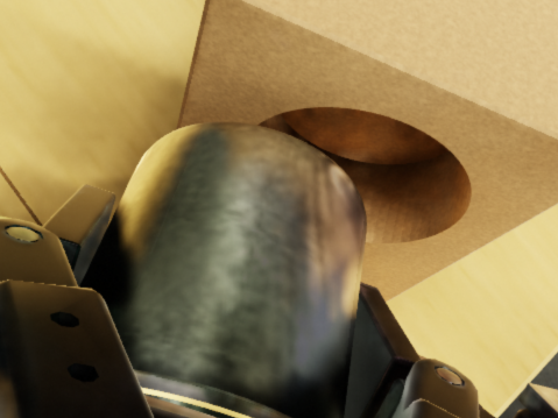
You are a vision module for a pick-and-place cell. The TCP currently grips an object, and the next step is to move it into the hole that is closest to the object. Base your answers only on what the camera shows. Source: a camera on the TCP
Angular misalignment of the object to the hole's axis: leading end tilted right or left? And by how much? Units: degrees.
Left, 2°
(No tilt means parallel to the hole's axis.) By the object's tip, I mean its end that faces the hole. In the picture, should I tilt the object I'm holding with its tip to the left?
No
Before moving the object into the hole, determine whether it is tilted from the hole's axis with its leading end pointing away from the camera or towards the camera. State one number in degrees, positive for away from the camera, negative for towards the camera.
9
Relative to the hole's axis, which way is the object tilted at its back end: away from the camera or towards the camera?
Towards
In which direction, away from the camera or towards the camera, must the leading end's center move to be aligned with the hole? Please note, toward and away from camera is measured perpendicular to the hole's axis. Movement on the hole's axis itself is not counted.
Away
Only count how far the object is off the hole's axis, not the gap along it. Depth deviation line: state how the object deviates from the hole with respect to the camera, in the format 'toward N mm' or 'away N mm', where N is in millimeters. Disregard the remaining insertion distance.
toward 1.7 mm
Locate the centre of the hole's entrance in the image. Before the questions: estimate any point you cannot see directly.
[350, 186]
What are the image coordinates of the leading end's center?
[252, 203]
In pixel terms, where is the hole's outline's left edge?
[236, 154]
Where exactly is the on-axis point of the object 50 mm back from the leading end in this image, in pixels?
[195, 396]
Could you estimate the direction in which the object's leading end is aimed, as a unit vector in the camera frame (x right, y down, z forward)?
[0.20, -0.82, 0.53]
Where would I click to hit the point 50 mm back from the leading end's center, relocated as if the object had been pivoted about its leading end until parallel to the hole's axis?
[187, 402]
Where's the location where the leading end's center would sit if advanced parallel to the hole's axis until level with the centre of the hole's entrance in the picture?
[266, 159]
